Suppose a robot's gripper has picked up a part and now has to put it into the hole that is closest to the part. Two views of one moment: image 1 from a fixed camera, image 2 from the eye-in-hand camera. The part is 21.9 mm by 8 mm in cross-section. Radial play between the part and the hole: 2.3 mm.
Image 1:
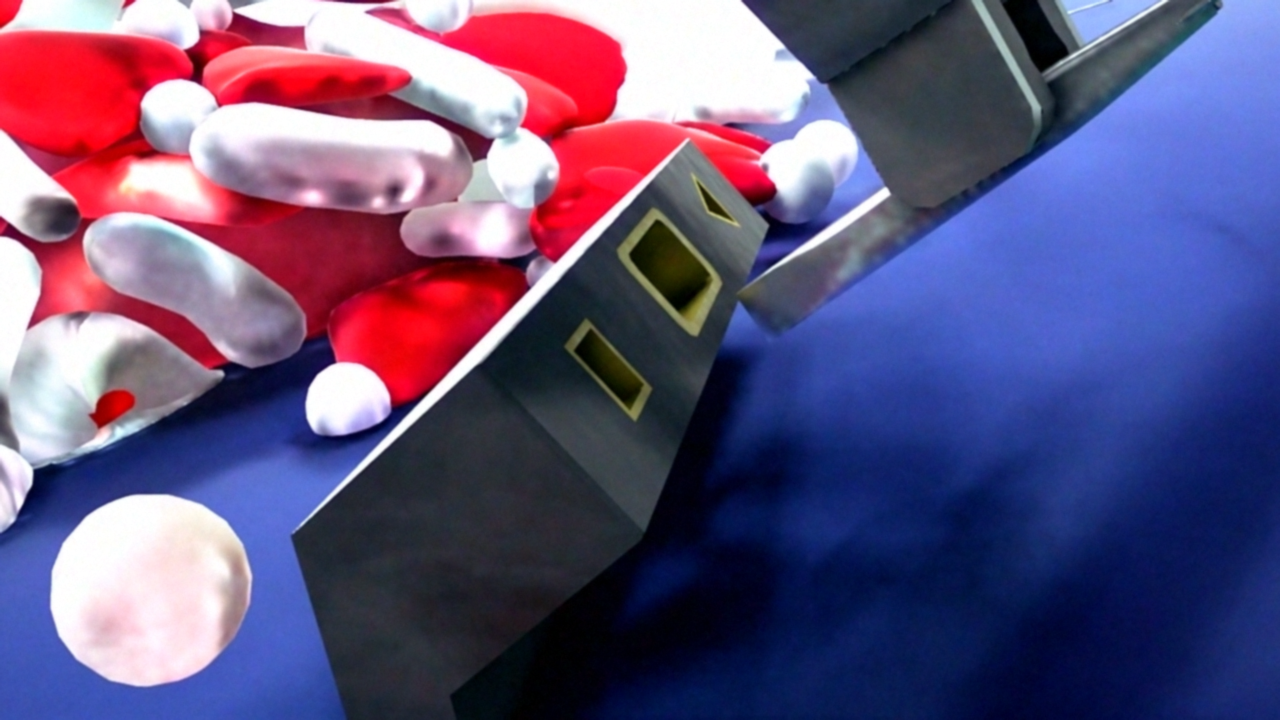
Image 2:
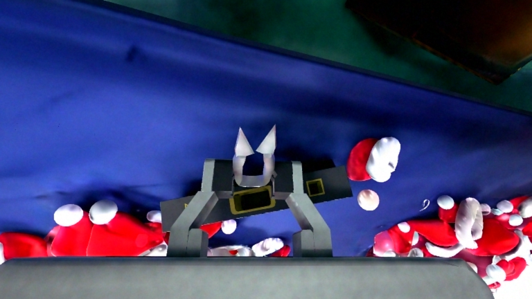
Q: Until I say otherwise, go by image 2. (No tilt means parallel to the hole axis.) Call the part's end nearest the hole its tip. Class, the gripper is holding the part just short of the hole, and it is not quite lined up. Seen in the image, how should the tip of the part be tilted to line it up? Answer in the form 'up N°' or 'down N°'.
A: up 5°

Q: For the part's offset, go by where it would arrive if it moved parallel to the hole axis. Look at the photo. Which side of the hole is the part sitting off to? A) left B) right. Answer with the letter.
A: B

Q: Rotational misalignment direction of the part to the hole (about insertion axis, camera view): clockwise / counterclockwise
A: clockwise

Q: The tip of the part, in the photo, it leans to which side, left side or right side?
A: left

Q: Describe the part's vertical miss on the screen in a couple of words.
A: Too far up

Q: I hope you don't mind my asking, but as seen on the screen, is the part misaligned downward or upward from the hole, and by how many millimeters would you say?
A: Upward, 13 mm
